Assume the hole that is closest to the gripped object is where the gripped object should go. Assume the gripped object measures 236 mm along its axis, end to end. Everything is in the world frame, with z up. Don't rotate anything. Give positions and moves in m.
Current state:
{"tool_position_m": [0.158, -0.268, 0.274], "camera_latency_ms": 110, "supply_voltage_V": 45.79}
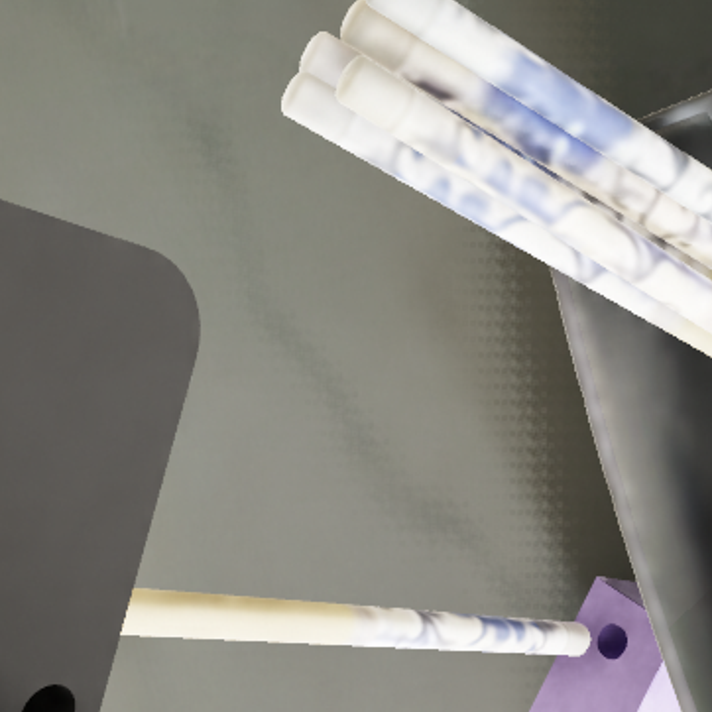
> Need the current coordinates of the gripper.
[0.158, -0.268, 0.274]
